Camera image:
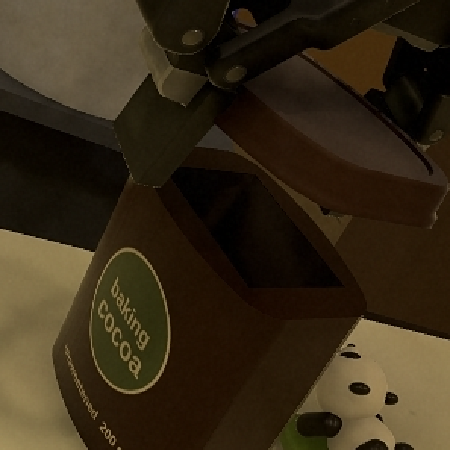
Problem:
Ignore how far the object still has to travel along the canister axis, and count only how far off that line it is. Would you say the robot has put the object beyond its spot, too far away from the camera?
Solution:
No

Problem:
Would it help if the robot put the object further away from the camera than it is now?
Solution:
Yes

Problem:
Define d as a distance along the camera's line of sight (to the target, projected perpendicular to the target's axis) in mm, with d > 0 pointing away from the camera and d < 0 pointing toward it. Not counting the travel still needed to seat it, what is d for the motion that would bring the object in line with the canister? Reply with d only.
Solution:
27

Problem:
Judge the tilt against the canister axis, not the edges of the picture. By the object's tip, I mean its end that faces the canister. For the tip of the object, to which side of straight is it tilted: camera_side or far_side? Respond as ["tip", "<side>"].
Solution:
["tip", "camera_side"]

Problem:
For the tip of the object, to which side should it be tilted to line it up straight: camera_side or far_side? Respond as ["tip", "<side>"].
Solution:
["tip", "far_side"]

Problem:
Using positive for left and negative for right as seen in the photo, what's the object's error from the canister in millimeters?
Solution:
+7 mm

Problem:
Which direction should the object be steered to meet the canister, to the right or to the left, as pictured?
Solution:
It should be steered to the right.

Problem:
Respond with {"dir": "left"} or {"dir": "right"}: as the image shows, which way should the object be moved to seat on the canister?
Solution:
{"dir": "right"}
